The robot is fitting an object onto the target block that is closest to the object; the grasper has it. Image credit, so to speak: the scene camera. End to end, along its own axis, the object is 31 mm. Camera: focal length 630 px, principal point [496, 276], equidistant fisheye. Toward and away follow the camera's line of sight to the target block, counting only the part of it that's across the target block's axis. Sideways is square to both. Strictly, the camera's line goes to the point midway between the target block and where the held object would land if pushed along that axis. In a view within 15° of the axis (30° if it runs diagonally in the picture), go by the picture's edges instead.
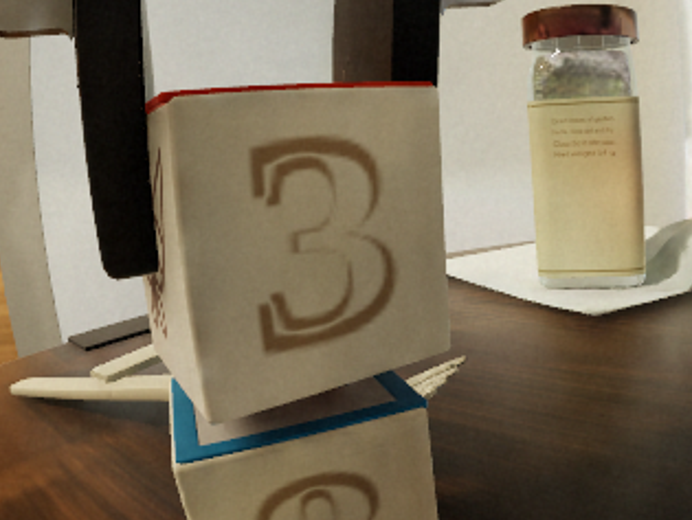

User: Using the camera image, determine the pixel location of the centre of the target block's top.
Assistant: [281, 388]
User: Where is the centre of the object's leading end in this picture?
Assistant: [288, 353]
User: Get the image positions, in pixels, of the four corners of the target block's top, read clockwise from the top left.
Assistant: [165, 377], [357, 337], [434, 398], [171, 462]
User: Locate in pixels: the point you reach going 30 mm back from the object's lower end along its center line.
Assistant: [256, 101]
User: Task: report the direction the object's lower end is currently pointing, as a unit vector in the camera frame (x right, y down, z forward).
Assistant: [0.06, 0.97, 0.23]
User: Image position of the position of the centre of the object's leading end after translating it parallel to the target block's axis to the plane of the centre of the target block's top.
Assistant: [294, 388]
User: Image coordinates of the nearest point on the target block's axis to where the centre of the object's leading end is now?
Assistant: [275, 354]
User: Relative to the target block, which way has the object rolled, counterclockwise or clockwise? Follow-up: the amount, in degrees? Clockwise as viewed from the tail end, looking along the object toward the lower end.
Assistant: counterclockwise, 11°
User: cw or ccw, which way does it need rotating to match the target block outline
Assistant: cw
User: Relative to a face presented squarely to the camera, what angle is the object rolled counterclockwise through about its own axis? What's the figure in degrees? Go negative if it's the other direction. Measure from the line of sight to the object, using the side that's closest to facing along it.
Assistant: 19
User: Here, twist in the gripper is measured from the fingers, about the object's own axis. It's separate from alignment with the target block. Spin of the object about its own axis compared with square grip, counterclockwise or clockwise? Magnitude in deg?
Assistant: counterclockwise, 10°
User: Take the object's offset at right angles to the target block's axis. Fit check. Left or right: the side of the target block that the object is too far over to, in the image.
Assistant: Right
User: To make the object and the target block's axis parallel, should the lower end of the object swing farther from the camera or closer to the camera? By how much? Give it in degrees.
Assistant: closer, 1°
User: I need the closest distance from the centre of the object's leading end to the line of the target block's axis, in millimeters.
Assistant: 2 mm
